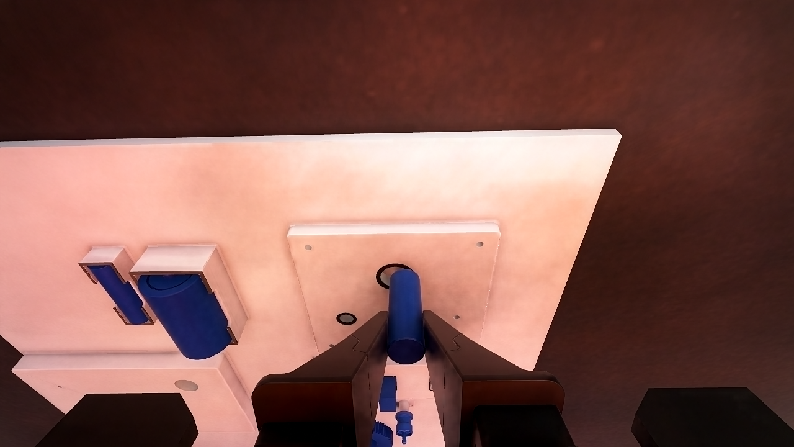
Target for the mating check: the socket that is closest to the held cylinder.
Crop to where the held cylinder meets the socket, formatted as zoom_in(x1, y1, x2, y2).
zoom_in(300, 190, 510, 400)
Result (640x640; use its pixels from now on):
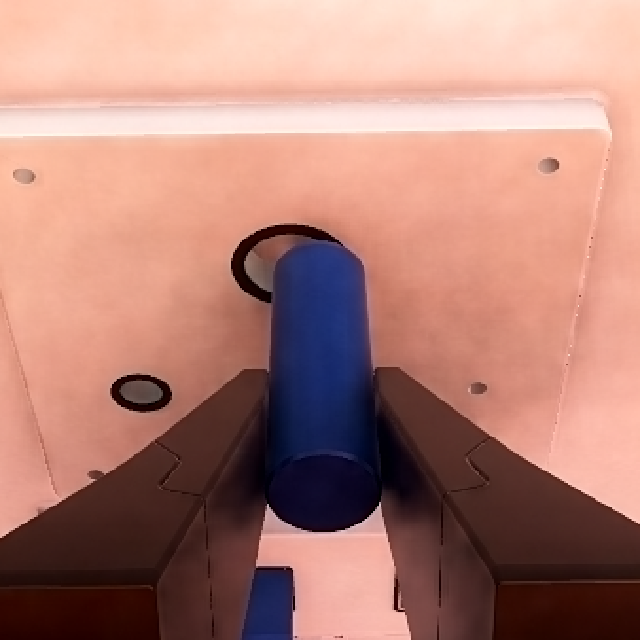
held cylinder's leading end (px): (319,276)
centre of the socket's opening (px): (290,266)
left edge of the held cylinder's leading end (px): (272,276)
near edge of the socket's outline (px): (290,234)
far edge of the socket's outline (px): (290,298)
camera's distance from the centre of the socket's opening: 21.7 cm
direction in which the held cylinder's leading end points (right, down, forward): [0.01, -0.49, 0.87]
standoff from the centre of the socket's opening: 8.5 mm
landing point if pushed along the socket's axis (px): (318,242)
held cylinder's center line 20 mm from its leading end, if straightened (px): (320,368)

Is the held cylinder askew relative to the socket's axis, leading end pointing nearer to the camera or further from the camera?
further

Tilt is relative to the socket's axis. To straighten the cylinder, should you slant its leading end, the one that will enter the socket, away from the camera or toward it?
toward

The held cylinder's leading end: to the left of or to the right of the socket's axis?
right

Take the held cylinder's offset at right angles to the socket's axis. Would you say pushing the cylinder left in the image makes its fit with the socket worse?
No

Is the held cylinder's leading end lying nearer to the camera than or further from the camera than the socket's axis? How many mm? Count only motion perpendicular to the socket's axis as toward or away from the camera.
nearer, 6.5 mm

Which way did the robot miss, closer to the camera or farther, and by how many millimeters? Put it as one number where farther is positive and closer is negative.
-6.5 mm
